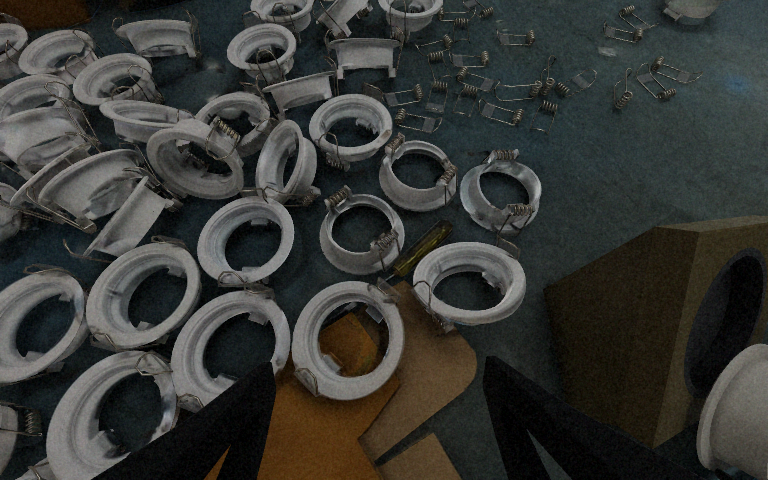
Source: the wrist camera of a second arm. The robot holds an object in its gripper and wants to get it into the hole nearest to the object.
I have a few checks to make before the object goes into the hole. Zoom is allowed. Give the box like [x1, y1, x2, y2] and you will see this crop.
[428, 140, 768, 480]
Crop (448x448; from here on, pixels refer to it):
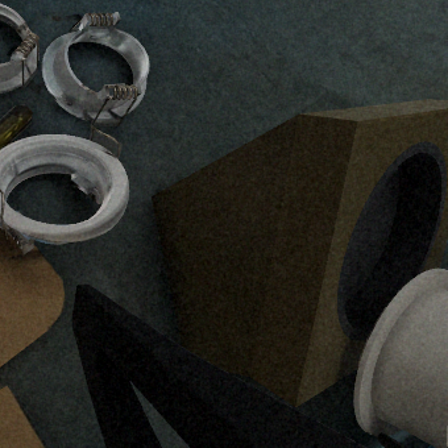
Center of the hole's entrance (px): (395, 244)
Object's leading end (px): (406, 351)
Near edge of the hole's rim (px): (360, 224)
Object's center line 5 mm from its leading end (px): (427, 361)
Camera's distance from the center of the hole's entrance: 20.6 cm
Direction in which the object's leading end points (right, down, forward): [-0.34, -0.16, 0.93]
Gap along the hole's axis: 6.6 mm
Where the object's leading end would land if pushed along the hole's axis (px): (380, 339)
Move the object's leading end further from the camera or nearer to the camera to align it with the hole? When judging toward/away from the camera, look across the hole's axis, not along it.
Nearer
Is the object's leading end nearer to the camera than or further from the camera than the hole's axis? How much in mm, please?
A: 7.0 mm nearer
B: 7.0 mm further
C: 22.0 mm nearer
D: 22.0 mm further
D
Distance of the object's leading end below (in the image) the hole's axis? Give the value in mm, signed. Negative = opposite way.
+32.5
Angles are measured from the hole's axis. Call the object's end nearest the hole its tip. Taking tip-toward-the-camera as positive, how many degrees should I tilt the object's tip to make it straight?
4.7 degrees
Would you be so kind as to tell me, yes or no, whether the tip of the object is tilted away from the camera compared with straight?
Yes
